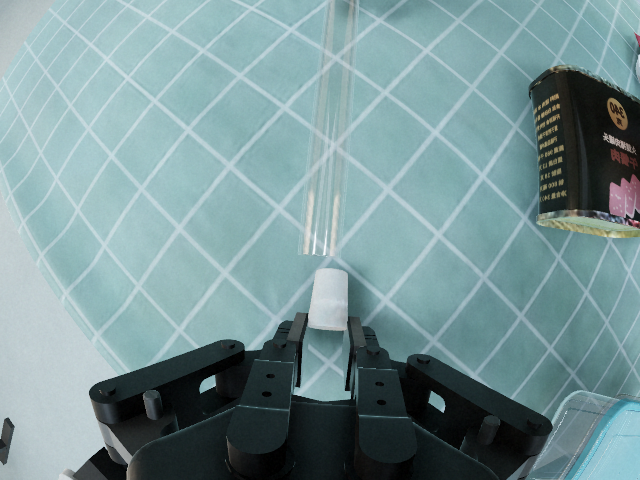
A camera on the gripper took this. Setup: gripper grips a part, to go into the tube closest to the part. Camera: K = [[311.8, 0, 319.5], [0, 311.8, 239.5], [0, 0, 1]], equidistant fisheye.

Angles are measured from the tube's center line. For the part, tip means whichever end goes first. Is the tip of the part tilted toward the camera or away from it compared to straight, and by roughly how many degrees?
Away from the camera, 19°

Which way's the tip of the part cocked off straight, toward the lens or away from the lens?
Away

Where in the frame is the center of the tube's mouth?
[319, 256]

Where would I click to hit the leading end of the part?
[331, 272]

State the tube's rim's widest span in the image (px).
39 px

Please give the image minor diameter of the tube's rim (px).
1 px

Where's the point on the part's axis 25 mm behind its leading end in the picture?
[327, 322]

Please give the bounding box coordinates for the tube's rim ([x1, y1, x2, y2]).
[299, 254, 338, 258]

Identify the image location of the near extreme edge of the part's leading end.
[332, 267]

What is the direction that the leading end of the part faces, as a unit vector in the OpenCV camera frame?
[0.09, -0.93, 0.36]

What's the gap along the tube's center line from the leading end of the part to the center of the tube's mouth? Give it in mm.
7.7 mm

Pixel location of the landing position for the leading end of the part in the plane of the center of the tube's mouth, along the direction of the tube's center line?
[333, 257]

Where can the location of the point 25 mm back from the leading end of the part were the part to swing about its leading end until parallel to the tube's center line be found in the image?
[327, 321]

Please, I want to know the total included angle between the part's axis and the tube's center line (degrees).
19 deg
